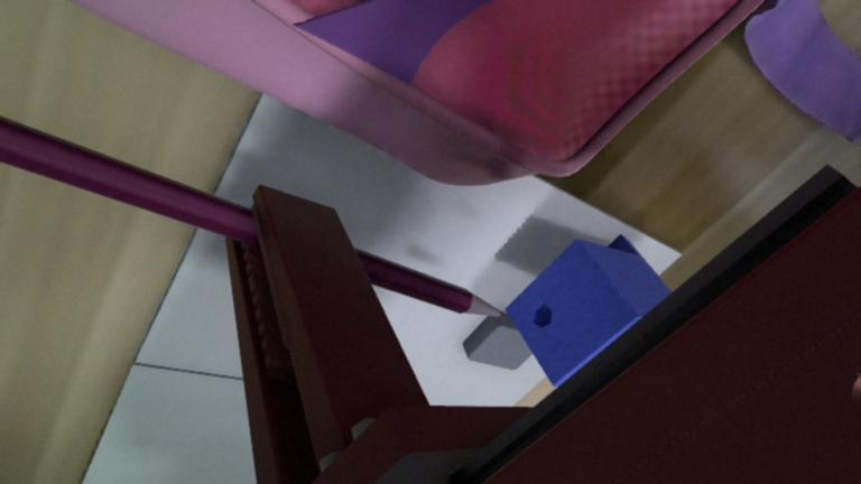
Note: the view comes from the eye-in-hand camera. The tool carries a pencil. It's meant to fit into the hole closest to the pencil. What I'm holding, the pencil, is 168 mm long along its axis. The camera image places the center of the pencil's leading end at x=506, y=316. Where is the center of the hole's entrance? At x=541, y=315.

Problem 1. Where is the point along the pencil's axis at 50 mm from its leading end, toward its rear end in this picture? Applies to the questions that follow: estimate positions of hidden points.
x=394, y=277

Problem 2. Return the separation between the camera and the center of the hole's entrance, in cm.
19.9 cm

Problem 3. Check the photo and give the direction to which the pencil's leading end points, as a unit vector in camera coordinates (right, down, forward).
[0.75, 0.32, 0.58]

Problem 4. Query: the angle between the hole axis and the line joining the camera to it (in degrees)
33 deg

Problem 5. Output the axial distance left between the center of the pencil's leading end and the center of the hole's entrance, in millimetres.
22.0 mm

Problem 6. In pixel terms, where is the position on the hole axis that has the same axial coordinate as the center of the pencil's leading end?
x=506, y=312

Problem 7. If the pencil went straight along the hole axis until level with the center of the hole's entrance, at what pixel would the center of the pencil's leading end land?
x=541, y=318

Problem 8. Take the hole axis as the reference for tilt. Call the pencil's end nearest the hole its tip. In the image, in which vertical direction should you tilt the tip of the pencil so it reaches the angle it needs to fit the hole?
Up

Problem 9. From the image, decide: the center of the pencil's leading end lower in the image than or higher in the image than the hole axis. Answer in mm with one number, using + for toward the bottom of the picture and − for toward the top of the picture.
+1.2

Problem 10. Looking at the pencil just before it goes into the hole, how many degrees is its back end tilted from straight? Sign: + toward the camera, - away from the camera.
-5°
